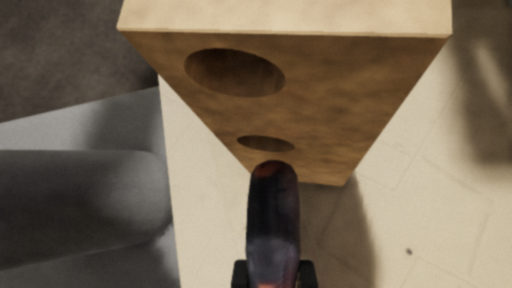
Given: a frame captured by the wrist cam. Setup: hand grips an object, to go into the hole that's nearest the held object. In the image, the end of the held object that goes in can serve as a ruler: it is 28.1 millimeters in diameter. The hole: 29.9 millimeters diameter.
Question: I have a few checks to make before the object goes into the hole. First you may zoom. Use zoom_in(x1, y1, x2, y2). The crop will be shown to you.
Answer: zoom_in(140, 88, 340, 288)
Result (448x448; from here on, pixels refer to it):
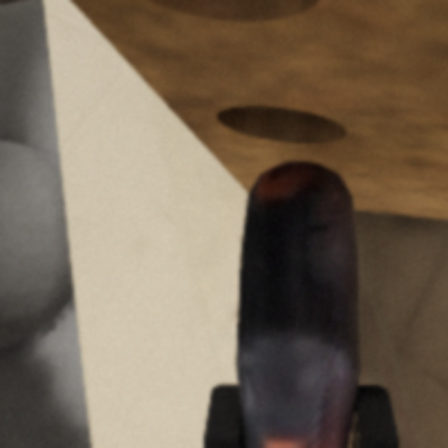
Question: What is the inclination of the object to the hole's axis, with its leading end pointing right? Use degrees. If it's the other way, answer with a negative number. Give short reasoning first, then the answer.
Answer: Leading end at [299, 163]
50 mm back along its center line: [300, 379]
If it were straight, that would be at [273, 377]
The difference has a component of 27.5 px right
At about 4.42 px/mm, that's 27.5 / 4.42 = 6.2 mm
Its rear end leans asin(6.2 / 50) = 7° that way, so its leading end points left
Answer: -7
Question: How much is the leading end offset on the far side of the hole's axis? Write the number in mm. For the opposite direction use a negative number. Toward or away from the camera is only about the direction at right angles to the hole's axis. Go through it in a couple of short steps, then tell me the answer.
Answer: Leading end at [299, 163], hole at [281, 126]
Gap along the axis ≈ 5.2 mm
Pushed straight in, it lands at [301, 143]
Its miss has a component of 14.2 px to the far side
Scale that way ≈ 1.05 px/mm
Offset = 14.2 / 1.05 = 13.5 mm
Answer: +13.5
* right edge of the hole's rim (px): [347, 134]
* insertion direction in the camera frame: [0.13, -0.96, 0.26]
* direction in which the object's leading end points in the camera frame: [0.01, -0.97, 0.26]
